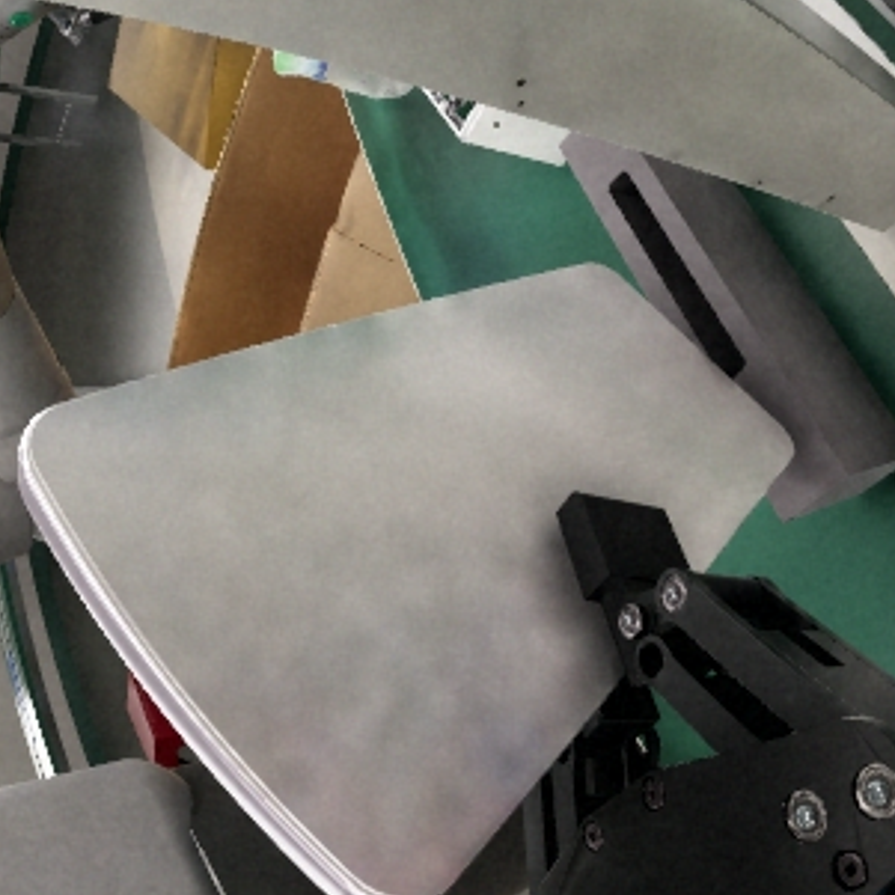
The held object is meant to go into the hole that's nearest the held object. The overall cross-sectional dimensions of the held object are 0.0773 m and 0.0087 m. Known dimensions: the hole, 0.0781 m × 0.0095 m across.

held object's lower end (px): (692, 359)
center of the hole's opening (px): (671, 269)
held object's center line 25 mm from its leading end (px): (656, 380)
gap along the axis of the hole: 12.1 mm

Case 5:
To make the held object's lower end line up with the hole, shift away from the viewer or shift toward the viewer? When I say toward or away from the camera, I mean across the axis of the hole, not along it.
away

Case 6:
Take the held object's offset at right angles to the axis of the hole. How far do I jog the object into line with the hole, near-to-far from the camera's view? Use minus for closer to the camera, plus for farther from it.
+18.5 mm

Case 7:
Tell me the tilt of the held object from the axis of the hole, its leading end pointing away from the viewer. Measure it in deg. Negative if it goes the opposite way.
+14

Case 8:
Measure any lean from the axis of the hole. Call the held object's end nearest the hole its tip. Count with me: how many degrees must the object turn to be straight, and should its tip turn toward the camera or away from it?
14 degrees, toward the camera.

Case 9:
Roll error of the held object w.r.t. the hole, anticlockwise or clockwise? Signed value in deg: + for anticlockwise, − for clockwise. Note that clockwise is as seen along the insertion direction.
+9

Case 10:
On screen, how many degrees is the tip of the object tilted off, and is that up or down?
11°, up
